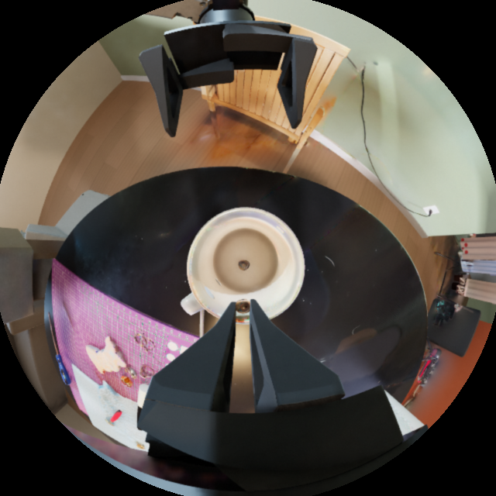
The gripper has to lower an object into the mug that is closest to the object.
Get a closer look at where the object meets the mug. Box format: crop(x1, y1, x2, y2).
crop(60, 150, 350, 440)
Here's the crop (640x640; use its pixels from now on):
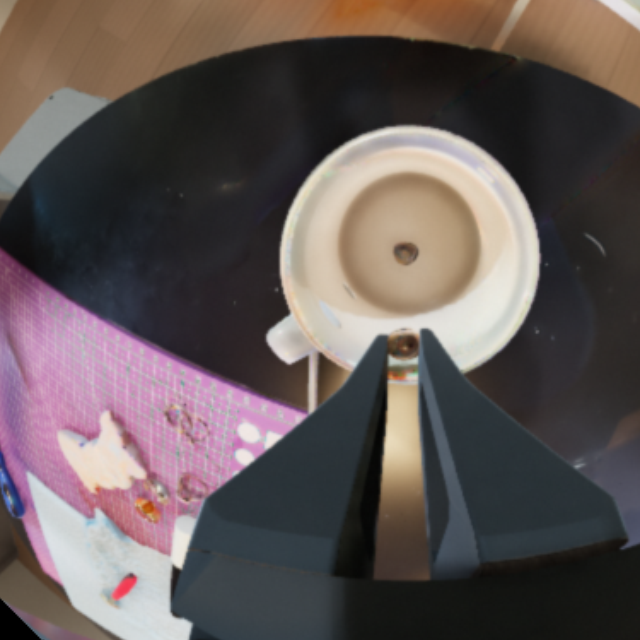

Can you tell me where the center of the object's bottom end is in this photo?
(404, 342)

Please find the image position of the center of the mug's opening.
(407, 263)

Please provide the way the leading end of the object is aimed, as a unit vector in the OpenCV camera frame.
[-0.05, -0.40, 0.91]

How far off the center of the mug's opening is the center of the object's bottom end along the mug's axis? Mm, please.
Unclear from nearly end-on: about 0 to 7 mm. A look from the side would settle it.

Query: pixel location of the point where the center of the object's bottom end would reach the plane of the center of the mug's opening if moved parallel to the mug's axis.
(404, 339)

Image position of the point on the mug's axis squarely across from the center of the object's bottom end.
(407, 264)

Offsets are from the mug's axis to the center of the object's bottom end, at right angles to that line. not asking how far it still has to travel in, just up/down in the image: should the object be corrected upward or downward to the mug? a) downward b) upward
b

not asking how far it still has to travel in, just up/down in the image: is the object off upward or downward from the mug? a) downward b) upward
a

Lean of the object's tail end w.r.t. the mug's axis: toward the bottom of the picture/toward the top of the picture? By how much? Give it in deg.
Hard to tell from this view: somewhere between 6 degrees up and 47 degrees down. A closer look or another angle would help.

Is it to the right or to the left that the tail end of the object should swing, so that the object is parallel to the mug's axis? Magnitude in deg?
Can't tell exactly from this view: somewhere between 23 degrees left and 29 degrees right. I'd look again from closer, or from another side.

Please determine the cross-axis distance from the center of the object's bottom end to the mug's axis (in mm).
23.0
